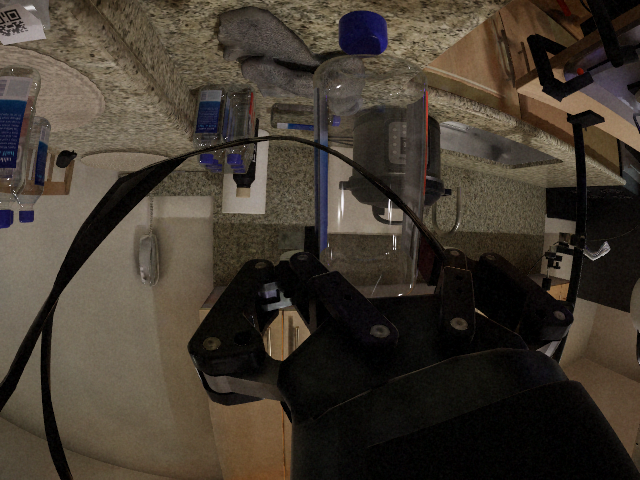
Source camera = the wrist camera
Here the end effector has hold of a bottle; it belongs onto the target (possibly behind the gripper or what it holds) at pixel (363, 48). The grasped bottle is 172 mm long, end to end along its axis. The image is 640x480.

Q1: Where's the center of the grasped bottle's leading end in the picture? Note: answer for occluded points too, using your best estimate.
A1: (368, 66)

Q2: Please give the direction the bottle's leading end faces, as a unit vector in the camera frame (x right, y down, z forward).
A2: [-0.01, -0.95, -0.32]

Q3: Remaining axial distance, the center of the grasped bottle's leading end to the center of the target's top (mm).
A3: 18.6 mm

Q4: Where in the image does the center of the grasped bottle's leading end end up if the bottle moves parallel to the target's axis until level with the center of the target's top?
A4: (368, 41)

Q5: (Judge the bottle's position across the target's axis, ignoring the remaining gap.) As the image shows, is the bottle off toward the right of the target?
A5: Yes

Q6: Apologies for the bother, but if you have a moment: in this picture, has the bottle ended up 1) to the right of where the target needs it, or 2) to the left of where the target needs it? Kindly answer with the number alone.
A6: 1

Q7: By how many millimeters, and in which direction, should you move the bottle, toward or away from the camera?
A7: 7.3 mm away from the camera

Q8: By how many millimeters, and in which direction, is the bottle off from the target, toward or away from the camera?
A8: 7.3 mm toward the camera

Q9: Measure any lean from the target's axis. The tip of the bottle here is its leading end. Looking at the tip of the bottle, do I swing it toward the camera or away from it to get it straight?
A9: Away

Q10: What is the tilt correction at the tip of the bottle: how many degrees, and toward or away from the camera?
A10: 14° away from the camera

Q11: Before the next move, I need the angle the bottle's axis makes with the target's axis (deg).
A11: 14
